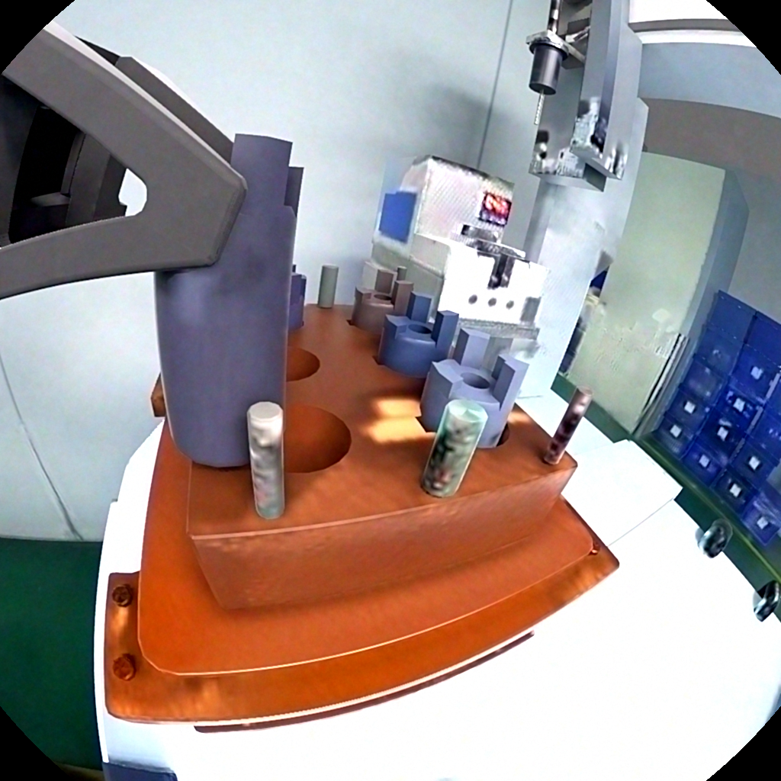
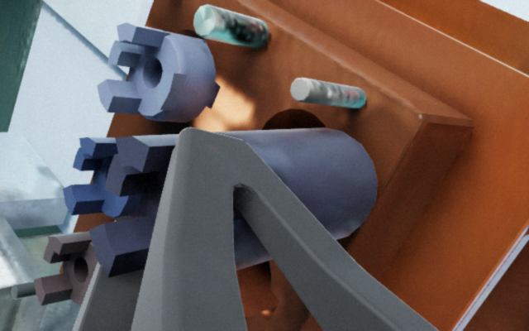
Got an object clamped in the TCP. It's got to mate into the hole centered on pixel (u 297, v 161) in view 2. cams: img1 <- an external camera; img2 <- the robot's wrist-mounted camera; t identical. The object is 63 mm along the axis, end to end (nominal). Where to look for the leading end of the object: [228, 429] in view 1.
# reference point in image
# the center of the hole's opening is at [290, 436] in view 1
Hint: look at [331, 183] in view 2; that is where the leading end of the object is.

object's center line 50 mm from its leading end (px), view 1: [227, 211]
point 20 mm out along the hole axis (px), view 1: [292, 370]
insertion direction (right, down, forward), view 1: [-0.18, 0.85, 0.50]
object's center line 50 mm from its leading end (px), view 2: [183, 209]
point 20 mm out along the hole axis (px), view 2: [252, 162]
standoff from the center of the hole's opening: 5.9 mm
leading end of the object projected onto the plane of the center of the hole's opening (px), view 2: [343, 183]
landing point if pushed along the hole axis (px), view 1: [231, 448]
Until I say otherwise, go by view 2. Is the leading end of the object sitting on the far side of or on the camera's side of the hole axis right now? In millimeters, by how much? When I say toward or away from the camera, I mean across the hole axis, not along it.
camera's side, 15.1 mm
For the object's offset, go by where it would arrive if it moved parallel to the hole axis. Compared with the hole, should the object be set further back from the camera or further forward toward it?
Further back
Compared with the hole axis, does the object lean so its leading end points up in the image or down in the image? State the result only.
up
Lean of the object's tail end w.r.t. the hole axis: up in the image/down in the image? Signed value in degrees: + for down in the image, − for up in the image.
3.1
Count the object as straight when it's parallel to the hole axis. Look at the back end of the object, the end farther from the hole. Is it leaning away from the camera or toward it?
Away
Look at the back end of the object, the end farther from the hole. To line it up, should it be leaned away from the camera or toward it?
Toward it
